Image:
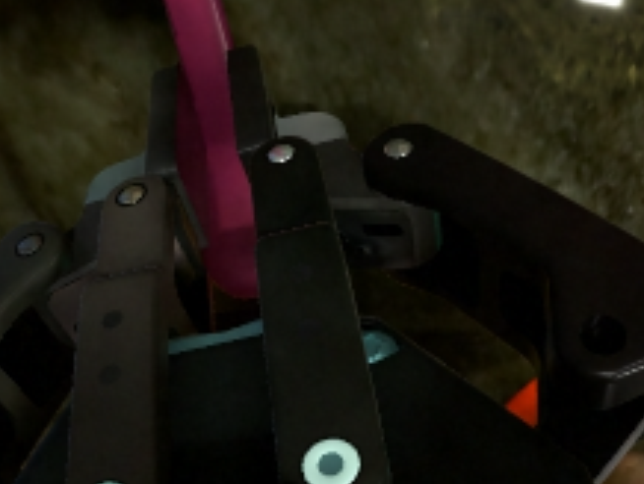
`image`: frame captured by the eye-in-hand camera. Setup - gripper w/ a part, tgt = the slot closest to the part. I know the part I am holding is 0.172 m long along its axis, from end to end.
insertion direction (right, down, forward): [0.15, 0.75, 0.64]
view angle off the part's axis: 51 degrees
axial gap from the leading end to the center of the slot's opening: 3.6 mm
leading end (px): (257, 296)
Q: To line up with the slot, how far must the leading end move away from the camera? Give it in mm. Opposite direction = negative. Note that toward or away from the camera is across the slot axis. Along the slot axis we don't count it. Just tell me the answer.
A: -4.0
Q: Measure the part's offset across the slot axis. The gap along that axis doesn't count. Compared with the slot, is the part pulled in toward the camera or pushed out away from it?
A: Pushed out
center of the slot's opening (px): (226, 324)
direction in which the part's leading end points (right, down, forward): [0.16, 0.74, 0.65]
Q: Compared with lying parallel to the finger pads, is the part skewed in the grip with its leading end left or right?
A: left
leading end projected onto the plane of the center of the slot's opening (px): (259, 306)
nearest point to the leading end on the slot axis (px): (223, 314)
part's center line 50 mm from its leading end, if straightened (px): (219, 128)
